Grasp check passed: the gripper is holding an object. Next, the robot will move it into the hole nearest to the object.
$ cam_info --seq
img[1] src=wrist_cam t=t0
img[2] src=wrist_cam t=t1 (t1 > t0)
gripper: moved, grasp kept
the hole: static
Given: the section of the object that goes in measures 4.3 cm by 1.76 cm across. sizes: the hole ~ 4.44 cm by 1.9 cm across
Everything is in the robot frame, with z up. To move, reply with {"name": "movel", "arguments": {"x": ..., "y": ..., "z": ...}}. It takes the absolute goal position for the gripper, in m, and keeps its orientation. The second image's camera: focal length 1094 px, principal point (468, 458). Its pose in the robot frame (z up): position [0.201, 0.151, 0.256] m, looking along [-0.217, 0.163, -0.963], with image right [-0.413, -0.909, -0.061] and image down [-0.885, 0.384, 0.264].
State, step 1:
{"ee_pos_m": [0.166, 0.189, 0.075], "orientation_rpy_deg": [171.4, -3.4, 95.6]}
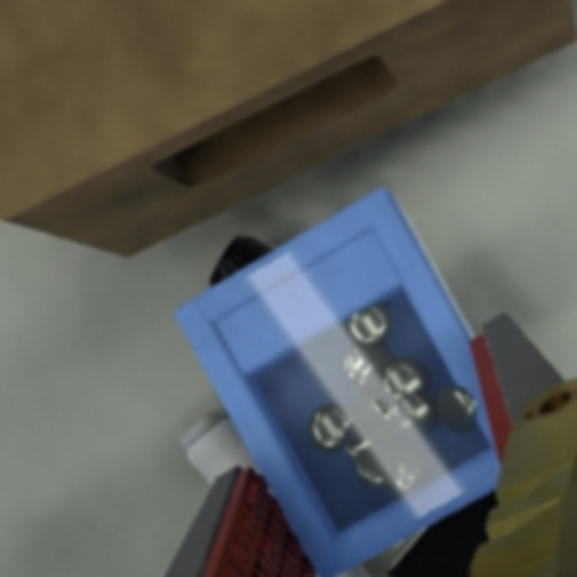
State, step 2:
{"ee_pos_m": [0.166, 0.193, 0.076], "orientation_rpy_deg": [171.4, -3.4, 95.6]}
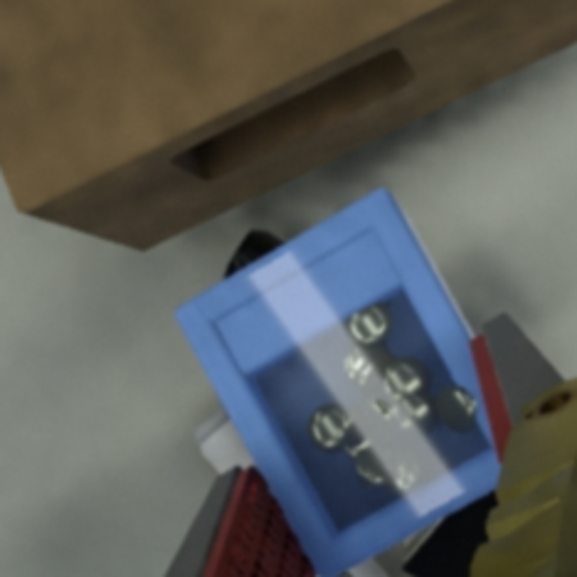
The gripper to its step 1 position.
{"name": "movel", "arguments": {"x": 0.166, "y": 0.189, "z": 0.075}}
